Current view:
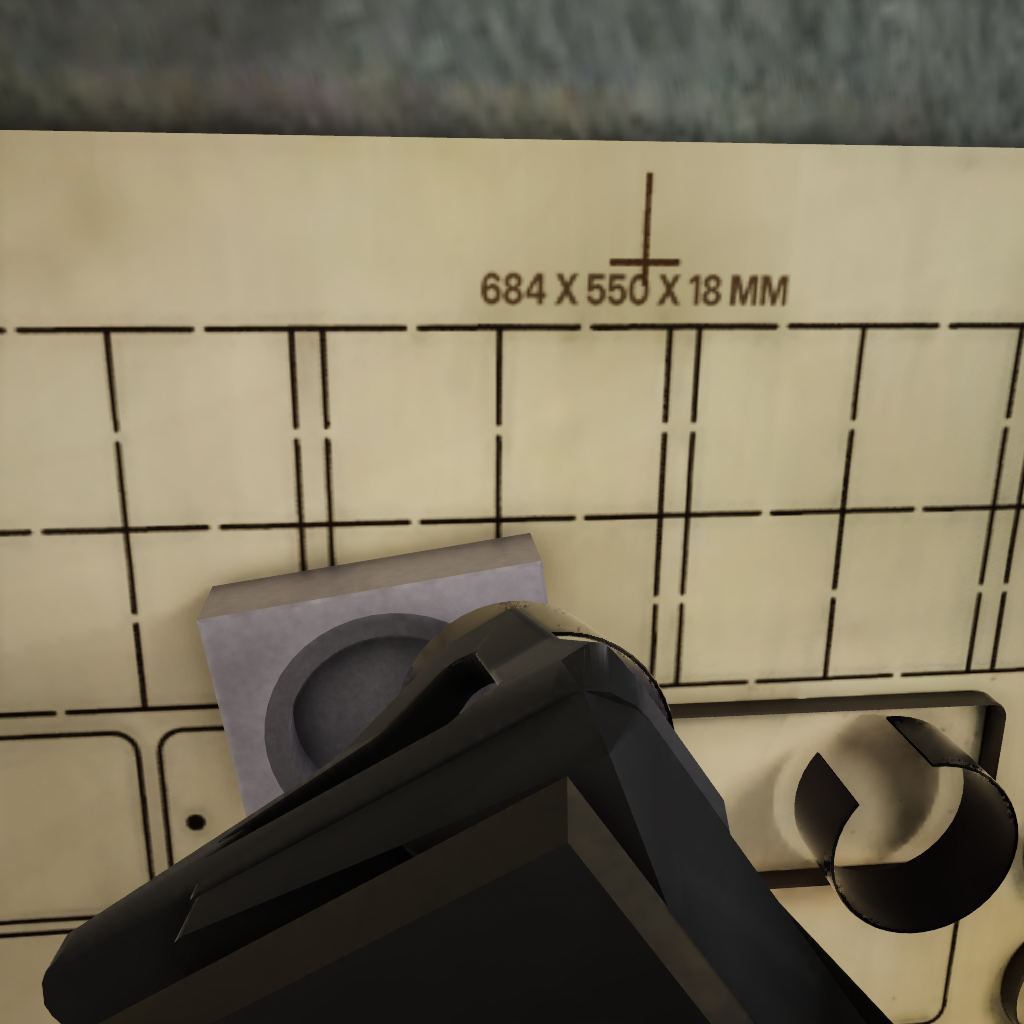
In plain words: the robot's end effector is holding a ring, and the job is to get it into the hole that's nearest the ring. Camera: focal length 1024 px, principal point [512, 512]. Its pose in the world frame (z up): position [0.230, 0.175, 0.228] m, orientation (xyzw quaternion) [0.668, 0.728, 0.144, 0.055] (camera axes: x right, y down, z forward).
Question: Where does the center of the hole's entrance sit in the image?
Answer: [394, 732]
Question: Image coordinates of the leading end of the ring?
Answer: [512, 716]
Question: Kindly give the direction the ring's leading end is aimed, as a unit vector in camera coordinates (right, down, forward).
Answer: [-0.29, -0.13, 0.95]
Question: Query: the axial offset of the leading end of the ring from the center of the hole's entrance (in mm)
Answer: 37.6 mm
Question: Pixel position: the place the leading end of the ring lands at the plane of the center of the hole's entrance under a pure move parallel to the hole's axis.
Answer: [492, 635]
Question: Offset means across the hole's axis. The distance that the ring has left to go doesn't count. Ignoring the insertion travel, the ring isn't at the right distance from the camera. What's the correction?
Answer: Move it farther from the camera.
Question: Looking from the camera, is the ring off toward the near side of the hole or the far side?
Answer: Near side
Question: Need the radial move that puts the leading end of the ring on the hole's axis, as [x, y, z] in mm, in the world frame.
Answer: [24.4, -19.6, 0.0]
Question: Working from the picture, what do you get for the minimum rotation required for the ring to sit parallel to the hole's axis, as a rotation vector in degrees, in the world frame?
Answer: [9, 9, 0]
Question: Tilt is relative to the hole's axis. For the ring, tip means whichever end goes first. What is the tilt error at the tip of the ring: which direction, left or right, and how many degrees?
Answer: Left, 11°
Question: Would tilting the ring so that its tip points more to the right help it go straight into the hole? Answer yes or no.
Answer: yes
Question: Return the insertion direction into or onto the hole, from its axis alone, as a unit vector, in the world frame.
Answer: [0.00, 0.00, -1.00]
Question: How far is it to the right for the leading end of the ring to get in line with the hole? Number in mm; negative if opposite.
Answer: -23.7
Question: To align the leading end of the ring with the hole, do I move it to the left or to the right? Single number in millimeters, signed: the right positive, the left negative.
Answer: -23.7
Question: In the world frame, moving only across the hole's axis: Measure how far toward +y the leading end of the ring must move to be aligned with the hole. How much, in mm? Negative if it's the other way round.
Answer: -19.6
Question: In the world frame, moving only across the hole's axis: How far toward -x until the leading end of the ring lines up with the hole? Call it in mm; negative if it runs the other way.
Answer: -24.4
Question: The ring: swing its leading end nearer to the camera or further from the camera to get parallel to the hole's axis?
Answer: Nearer
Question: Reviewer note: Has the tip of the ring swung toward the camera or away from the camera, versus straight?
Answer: The tip has swung 7° away from the camera.
